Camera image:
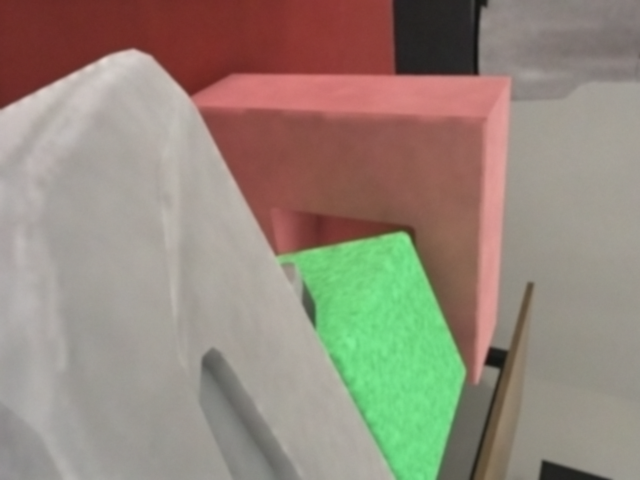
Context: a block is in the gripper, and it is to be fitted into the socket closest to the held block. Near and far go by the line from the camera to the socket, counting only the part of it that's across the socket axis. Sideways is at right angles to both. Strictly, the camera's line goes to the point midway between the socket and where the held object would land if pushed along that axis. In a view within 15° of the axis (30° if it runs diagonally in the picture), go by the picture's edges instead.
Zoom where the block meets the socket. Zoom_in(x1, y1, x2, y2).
zoom_in(220, 50, 600, 430)
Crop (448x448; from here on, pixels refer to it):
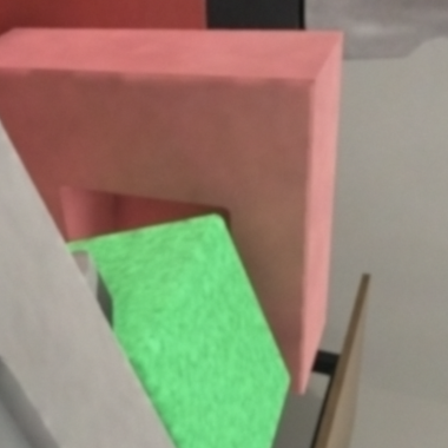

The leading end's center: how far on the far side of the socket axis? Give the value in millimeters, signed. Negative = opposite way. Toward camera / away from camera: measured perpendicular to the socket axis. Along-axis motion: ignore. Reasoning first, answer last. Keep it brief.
Leading end at (168, 309), socket at (148, 271)
Gap along the axis ≈ 20.3 mm
Pushed straight in, it lands at (192, 269)
Its miss has a component of 25.6 px towards the camera
Scale that way ≈ 2.25 px/mm
Offset = 25.6 / 2.25 = 11.4 mm
So: -11.4

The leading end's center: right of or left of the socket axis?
Right

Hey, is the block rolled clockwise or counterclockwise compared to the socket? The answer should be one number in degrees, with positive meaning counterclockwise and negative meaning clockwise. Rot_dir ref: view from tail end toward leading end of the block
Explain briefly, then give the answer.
Across its leading end, its midline runs from (128, 229) to (203, 381)
Matched to the socket, that would run from (160, 228) to (175, 378)
So it's rolled about 19° counterclockwise
So: 19

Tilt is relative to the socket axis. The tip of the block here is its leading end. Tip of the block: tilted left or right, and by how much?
Left by 2°

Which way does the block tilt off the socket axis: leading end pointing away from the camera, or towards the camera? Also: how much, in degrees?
1° away

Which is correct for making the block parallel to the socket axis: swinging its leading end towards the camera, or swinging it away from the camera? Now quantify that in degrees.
1° towards

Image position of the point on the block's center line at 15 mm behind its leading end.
(149, 343)

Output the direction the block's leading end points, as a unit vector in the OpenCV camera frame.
[0.40, -0.52, 0.75]

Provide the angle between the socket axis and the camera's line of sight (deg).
44

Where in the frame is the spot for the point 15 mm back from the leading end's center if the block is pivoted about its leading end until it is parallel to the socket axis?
(148, 343)
